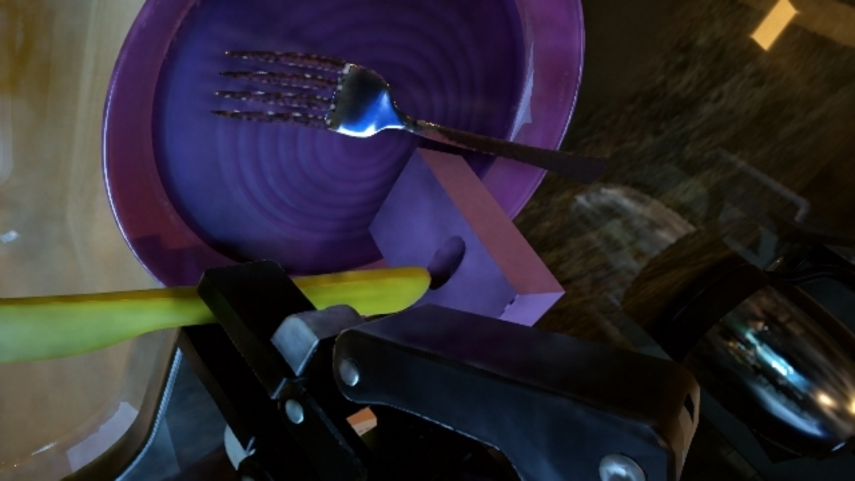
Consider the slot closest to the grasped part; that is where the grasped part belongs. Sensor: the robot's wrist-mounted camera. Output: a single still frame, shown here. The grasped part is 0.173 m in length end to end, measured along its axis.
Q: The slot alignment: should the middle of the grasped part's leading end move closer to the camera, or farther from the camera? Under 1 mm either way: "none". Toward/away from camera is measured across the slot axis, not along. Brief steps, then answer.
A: Leading end at (423, 288), slot at (444, 263)
Gap along the axis ≈ 9.7 mm
Pushed straight in, it lands at (442, 287)
Its miss has a component of 3.1 px farther from the camera
Scale that way ≈ 1.73 px/mm
Offset = 3.1 / 1.73 = 1.8 mm
Final answer: Closer
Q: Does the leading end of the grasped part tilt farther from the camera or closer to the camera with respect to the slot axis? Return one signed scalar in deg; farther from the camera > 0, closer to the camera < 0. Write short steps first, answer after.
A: If it were straight, the grasped part would be seen about 49° from end-on
It's seen about 44° from end-on
Its rear end leans 49 - 44 = 5° closer to the camera, so its leading end points farther from the camera
Final answer: +5
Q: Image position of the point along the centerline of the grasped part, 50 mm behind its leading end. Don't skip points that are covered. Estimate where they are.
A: (311, 296)
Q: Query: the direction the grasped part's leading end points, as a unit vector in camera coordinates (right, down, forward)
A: [0.68, 0.02, 0.73]
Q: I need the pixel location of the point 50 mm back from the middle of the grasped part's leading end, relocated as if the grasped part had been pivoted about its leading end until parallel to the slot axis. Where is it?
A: (302, 294)
